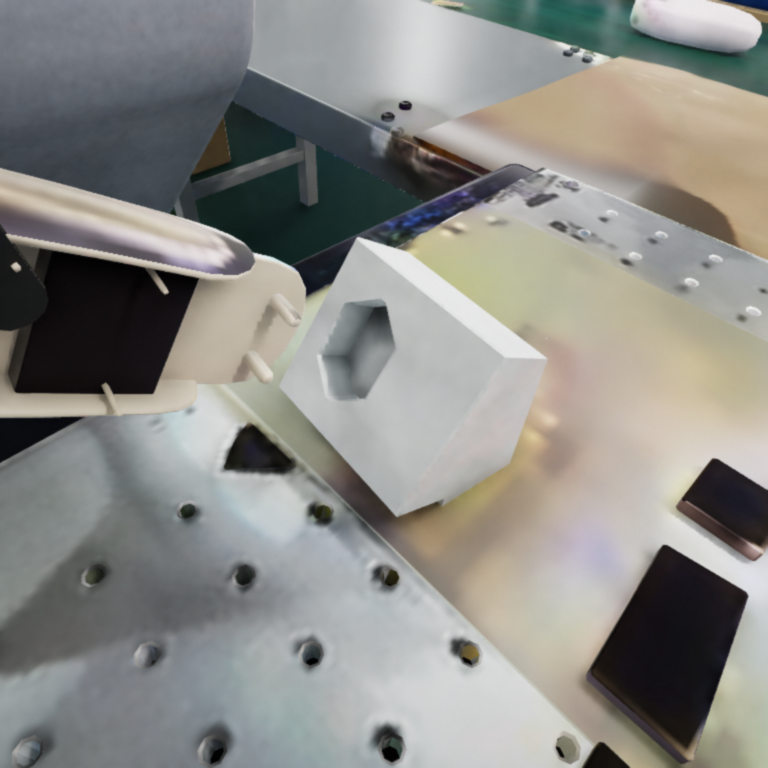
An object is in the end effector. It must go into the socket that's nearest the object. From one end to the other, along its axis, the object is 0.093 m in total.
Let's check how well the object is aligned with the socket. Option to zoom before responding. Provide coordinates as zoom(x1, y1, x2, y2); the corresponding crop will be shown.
zoom(30, 50, 500, 520)
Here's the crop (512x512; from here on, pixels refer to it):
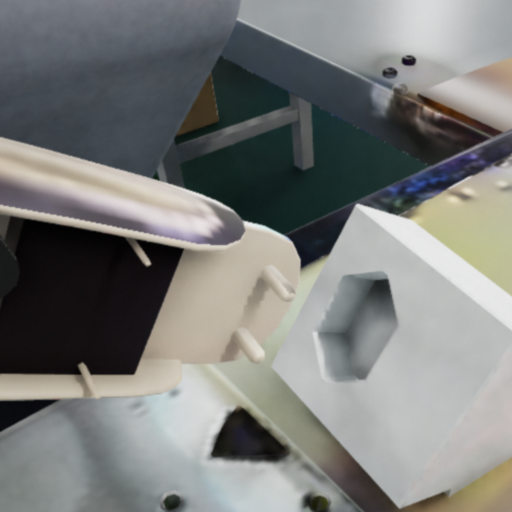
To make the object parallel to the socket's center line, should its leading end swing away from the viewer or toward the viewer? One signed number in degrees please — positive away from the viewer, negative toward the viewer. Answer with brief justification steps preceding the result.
Leading end at [287, 304]
30 mm back along its center line: [136, 286]
If it were straight, that would be at [145, 294]
The difference has a component of 10.3 px away from the viewer
At about 3.68 px/mm, that's 10.3 / 3.68 = 2.8 mm
Its back end leans asin(2.8 / 30) = 5° that way, so its leading end points toward the viewer
Final answer: +5
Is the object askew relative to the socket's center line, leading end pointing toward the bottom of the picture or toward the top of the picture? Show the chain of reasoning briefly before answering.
Leading end at [287, 304]
30 mm back along its center line: [136, 286]
If it were straight, that would be at [145, 294]
The difference has a component of 7.7 px toward the top of the picture
At about 6.54 px/mm, that's 7.7 / 6.54 = 1.2 mm
Its back end leans asin(1.2 / 30) = 2° that way, so its leading end points toward the bottom of the picture
Final answer: down
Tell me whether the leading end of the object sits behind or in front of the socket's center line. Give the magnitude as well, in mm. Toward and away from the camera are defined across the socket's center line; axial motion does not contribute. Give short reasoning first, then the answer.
Leading end at [287, 304], socket at [353, 328]
Gap along the axis ≈ 20.4 mm
Pushed straight in, it lands at [355, 309]
Its miss has a component of 1.0 px toward the viewer
Scale that way ≈ 3.52 px/mm
Offset = 1.0 / 3.52 = 0.3 mm
Final answer: 0.3 mm in front
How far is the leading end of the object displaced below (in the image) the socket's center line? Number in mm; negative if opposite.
-4.1
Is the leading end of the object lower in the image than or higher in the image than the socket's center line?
higher
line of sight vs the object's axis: 51°
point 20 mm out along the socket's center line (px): [287, 326]
